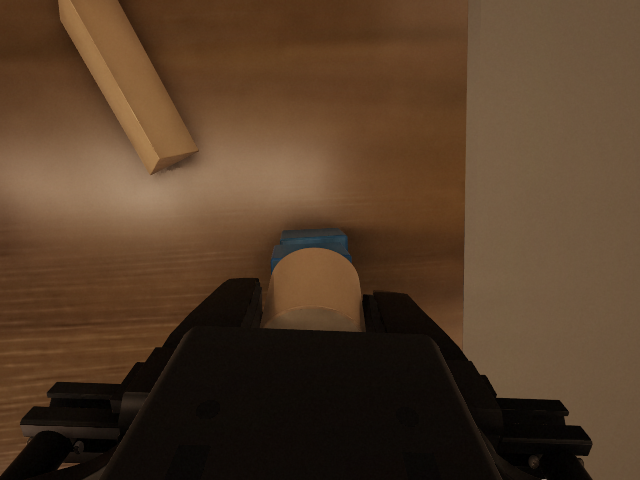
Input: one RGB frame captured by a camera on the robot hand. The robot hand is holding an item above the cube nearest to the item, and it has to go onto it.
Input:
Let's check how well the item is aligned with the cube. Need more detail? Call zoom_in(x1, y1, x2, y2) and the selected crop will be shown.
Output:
zoom_in(190, 190, 420, 420)
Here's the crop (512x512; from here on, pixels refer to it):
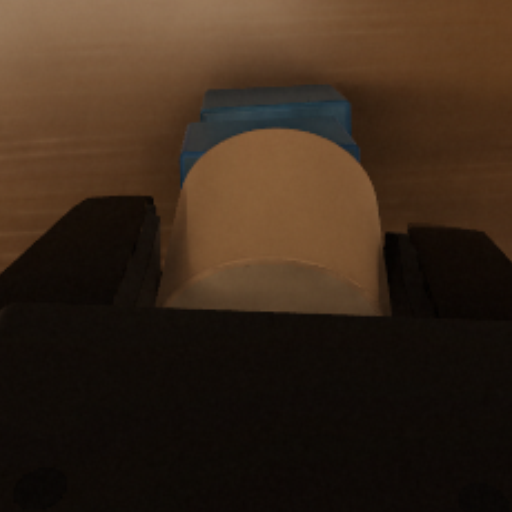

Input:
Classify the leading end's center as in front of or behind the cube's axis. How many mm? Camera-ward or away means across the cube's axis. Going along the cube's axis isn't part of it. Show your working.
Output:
Leading end at [277, 212], cube at [272, 234]
Gap along the axis ≈ 8.6 mm
Pushed straight on, it lands at [274, 197]
Its miss has a component of 35.2 px toward the viewer
Scale that way ≈ 6.07 px/mm
Offset = 35.2 / 6.07 = 5.8 mm
Answer: in front, 5.8 mm

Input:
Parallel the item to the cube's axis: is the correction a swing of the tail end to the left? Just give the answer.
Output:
no

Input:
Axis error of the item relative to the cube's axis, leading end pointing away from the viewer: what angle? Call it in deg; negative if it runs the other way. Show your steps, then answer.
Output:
Leading end at [277, 212]
20 mm back along its center line: [274, 305]
If it were straight, that would be at [288, 257]
The difference has a component of 47.1 px away from the viewer
At about 7.6 px/mm, that's 47.1 / 7.6 = 6.2 mm
Its tail end leans asin(6.2 / 20) = 18° that way, so its leading end points toward the viewer
Answer: -18

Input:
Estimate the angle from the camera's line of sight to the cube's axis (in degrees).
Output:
18°

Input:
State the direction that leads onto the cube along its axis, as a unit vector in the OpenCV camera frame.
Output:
[-0.08, -0.15, 0.98]
